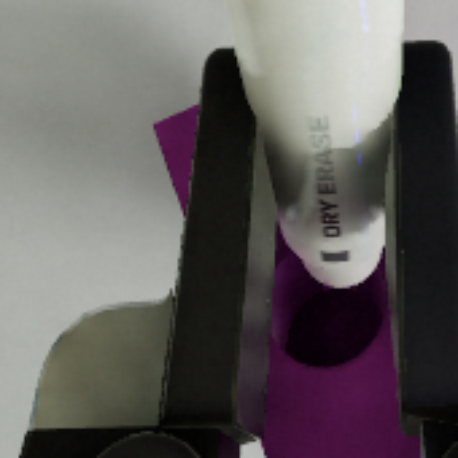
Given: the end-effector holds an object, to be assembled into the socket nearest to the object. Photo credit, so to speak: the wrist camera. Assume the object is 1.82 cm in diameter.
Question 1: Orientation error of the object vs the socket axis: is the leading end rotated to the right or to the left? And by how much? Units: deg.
2° left
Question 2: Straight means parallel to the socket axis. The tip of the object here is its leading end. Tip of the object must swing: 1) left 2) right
2
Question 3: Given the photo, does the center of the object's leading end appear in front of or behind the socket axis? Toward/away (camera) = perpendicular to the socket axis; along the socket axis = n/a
Behind
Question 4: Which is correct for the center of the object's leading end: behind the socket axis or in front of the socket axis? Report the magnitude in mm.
6.4 mm behind
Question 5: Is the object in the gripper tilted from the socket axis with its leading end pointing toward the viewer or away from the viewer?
Toward
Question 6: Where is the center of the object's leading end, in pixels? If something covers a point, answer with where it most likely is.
(341, 247)
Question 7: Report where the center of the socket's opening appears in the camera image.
(326, 298)
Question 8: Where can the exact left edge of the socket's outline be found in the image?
(266, 316)
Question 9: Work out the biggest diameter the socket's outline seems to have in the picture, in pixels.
132
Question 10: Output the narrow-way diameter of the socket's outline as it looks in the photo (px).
119
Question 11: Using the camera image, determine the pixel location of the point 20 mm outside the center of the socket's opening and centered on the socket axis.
(314, 253)
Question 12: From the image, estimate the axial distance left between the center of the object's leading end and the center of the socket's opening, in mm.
1.6
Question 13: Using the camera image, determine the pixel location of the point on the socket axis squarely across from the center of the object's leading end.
(325, 295)
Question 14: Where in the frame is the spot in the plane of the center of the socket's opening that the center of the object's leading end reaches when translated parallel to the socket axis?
(342, 250)
